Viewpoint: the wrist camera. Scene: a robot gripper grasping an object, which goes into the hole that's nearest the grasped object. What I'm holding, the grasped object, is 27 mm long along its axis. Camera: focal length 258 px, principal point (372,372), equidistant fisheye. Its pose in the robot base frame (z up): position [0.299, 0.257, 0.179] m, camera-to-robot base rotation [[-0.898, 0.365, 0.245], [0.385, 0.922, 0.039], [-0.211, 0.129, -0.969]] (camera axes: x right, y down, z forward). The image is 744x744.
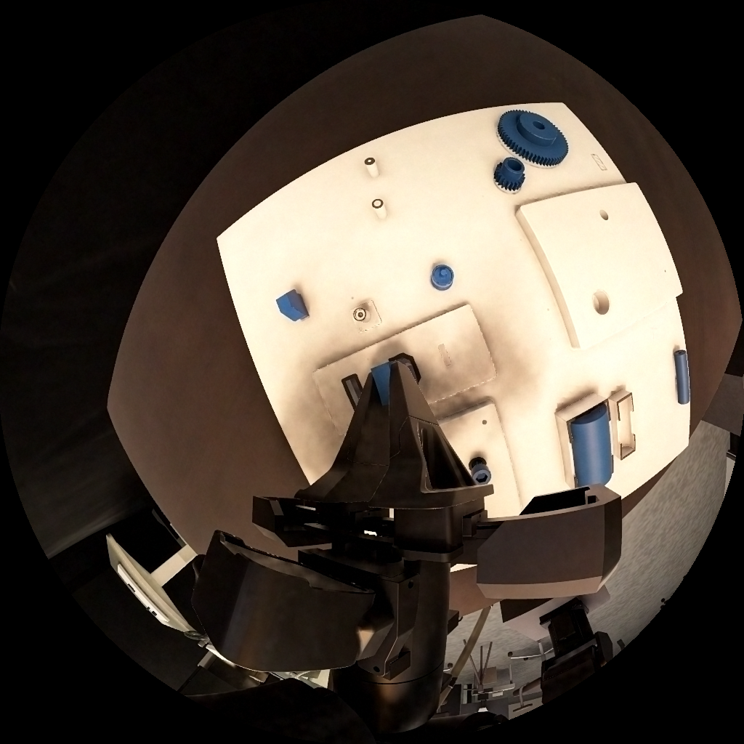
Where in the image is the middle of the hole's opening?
(405,371)
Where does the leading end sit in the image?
(410,376)
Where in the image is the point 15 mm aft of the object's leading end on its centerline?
(397,380)
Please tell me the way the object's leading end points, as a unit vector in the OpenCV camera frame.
[0.60, -0.14, 0.78]
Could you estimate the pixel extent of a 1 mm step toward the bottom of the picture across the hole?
1.5
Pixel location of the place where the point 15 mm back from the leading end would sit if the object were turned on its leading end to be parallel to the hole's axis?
(408,380)
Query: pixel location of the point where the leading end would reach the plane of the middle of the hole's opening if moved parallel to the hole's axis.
(411,374)
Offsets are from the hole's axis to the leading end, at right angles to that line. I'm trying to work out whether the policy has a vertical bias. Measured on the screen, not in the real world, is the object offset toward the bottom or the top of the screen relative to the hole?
Bottom
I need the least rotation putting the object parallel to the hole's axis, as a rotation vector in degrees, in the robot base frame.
[-8, -24, 0]
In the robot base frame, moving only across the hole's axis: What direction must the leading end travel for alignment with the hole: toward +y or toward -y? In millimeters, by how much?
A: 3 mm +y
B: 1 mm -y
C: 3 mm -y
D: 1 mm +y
C
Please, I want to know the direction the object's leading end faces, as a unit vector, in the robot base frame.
[-0.40, 0.13, -0.91]
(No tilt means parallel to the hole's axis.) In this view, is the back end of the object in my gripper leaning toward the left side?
Yes
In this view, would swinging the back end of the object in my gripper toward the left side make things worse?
Yes
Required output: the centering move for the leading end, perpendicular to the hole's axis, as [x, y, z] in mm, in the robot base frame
[2.3, -2.9, 0.0]
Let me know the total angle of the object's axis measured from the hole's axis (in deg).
25 degrees
